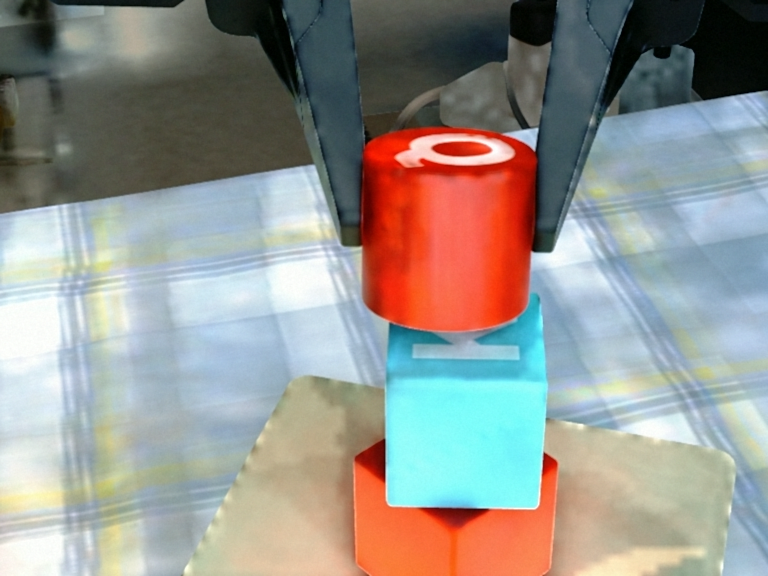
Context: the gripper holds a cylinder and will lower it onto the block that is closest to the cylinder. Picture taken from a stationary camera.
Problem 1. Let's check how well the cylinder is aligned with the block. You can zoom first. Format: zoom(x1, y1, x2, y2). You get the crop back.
zoom(230, 20, 610, 400)
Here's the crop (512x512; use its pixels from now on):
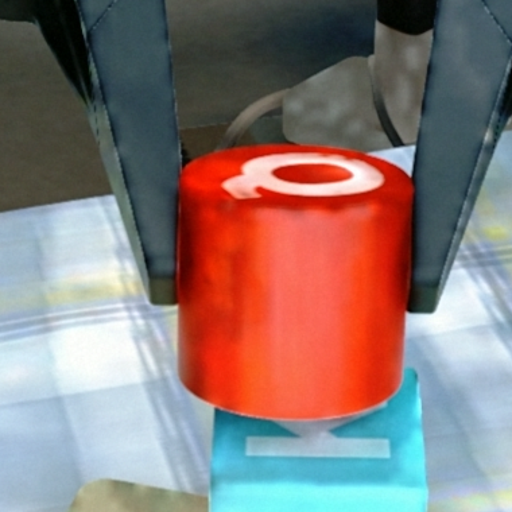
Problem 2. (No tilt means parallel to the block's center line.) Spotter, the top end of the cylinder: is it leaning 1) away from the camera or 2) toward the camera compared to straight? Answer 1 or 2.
1
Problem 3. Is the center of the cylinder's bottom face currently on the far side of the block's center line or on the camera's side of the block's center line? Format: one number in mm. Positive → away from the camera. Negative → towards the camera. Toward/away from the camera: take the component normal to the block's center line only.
0
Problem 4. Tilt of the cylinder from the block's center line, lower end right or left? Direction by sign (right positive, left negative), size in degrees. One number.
-0.8
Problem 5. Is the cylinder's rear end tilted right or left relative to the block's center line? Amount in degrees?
Right, 0.8°
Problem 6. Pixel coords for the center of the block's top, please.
(317, 423)
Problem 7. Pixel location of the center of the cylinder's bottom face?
(289, 376)
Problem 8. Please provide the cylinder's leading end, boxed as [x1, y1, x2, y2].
[177, 336, 402, 422]
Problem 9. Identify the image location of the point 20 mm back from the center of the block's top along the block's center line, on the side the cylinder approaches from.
(321, 302)
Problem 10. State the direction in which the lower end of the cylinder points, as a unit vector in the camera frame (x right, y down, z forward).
[-0.02, 0.93, 0.38]
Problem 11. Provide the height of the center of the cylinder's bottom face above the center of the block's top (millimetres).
8 mm
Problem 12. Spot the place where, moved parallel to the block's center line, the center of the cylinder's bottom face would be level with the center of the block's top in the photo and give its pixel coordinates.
(288, 424)
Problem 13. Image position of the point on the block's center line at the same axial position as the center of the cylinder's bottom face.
(318, 376)
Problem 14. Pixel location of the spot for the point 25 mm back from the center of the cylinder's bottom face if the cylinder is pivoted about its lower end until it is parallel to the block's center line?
(292, 217)
